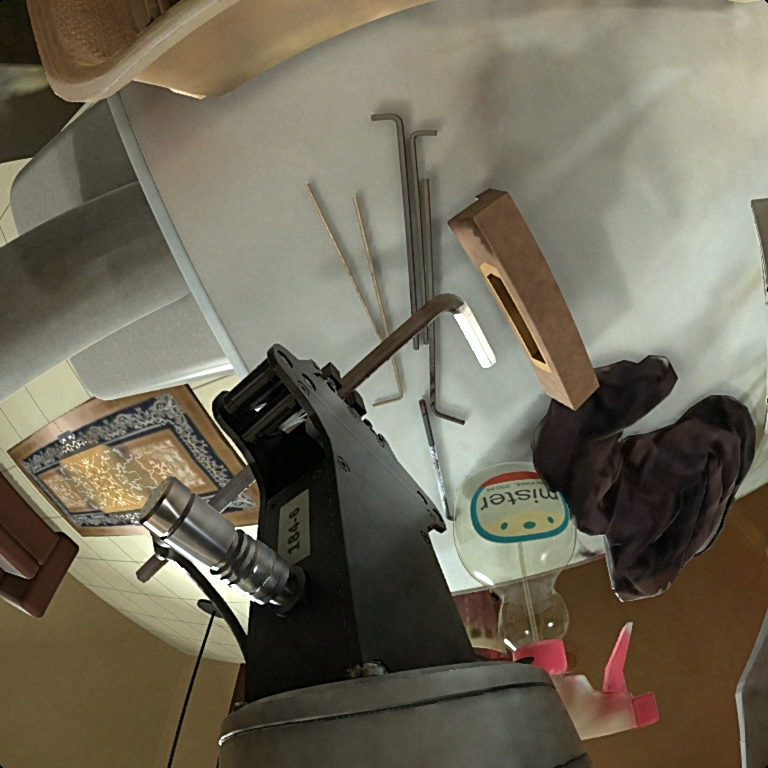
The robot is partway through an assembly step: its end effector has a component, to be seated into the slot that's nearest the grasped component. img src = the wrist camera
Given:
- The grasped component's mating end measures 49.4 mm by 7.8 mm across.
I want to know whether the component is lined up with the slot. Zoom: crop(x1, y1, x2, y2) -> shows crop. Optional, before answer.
crop(330, 190, 600, 460)
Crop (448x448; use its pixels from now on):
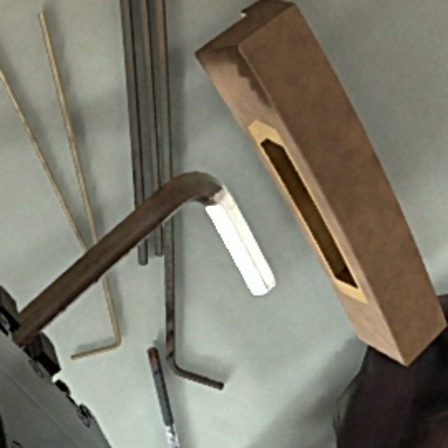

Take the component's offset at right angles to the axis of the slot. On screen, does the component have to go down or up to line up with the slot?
Down

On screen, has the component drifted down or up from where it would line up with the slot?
Up

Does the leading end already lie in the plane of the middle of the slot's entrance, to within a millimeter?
no

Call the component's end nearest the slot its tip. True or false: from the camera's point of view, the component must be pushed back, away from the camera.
False

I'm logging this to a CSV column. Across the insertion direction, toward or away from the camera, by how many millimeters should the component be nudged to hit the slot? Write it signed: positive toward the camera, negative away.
17.7

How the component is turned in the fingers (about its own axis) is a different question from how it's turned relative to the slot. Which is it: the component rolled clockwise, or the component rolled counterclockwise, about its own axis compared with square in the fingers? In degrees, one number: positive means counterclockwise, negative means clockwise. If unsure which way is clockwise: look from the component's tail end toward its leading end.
-2
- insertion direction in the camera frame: [0.77, -0.64, 0.00]
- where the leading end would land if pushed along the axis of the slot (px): (267, 196)
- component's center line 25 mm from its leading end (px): (186, 268)
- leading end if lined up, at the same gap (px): (285, 237)

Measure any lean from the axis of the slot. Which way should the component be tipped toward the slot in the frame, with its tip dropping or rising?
dropping

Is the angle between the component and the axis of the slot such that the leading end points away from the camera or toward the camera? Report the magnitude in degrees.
away, 4°

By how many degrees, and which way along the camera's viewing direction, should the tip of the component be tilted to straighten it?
4° toward the camera
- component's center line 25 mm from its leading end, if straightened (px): (183, 267)
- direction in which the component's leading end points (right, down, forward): [0.74, -0.67, 0.07]
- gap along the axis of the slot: 10.5 mm
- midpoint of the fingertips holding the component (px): (3, 332)
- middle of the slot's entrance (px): (311, 215)
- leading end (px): (243, 216)
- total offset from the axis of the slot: 21.8 mm
